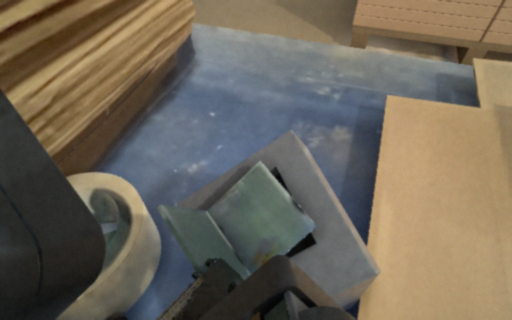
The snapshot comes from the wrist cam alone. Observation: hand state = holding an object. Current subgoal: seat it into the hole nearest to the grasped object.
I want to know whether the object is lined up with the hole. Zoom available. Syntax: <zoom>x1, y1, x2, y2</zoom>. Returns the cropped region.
<zoom>150, 90, 380, 320</zoom>
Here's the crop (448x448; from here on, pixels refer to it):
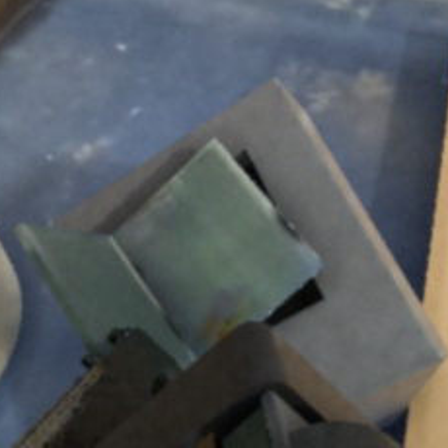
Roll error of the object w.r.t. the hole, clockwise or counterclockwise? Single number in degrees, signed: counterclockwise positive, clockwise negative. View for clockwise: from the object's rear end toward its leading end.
12
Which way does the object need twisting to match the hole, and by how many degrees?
Clockwise, 12°
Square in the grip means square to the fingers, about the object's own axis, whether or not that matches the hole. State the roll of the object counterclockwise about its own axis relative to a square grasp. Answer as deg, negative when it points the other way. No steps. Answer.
1
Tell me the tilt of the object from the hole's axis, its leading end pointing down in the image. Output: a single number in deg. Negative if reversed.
-2
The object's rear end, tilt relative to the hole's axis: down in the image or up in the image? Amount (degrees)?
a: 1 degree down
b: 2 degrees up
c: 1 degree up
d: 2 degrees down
d
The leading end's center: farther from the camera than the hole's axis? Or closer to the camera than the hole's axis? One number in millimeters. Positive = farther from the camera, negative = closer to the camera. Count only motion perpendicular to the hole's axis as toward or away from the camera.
0
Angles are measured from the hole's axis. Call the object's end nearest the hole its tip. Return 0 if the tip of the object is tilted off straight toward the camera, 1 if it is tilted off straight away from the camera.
1
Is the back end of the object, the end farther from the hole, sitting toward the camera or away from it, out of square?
Toward the camera
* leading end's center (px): [209, 252]
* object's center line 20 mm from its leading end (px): [180, 248]
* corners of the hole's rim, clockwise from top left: [124, 225], [245, 149], [324, 298], [182, 375]
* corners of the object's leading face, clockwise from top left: [109, 241], [217, 139], [325, 265], [201, 374]
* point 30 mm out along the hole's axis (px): [163, 247]
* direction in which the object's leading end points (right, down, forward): [0.35, 0.22, 0.91]
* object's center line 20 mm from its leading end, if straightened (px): [175, 244]
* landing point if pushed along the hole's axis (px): [216, 254]
